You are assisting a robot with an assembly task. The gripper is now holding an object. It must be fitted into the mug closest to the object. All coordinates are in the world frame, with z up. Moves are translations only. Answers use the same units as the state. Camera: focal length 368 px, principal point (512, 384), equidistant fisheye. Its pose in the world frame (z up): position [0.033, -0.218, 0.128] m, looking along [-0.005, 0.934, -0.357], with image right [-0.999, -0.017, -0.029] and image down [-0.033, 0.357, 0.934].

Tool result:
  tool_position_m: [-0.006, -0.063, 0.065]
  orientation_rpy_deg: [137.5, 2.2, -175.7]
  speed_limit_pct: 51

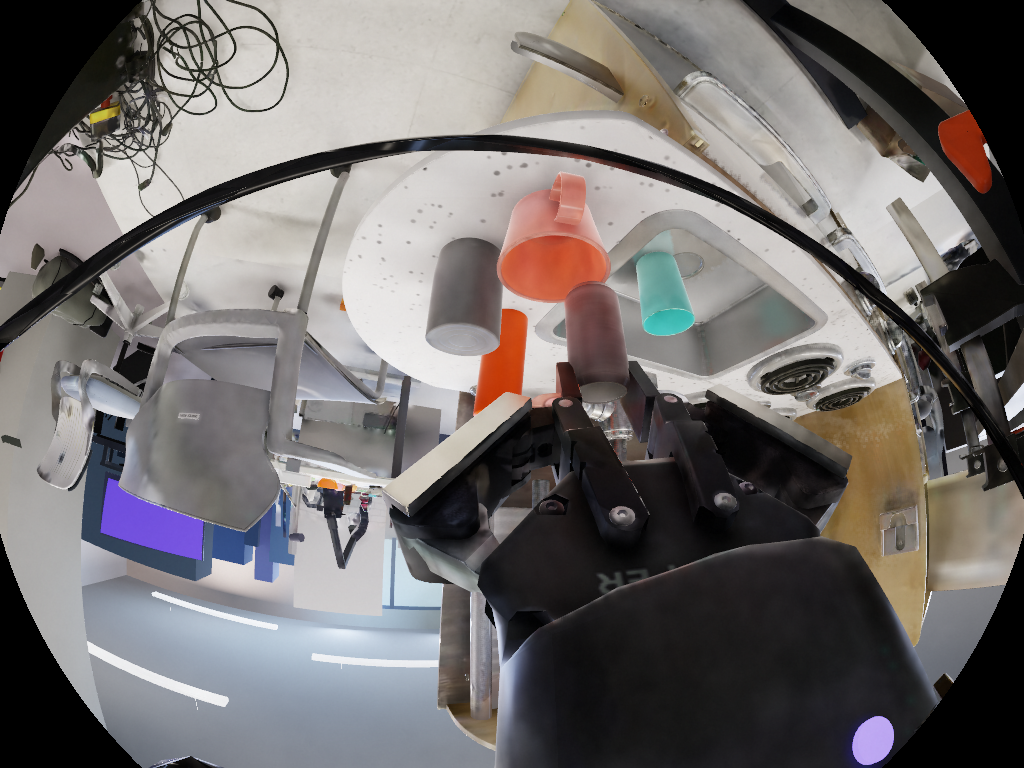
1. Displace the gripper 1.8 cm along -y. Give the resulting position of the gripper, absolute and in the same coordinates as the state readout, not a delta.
[-0.006, -0.081, 0.065]

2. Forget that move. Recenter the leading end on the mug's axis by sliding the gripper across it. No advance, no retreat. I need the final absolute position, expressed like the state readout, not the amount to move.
[0.013, -0.067, 0.065]
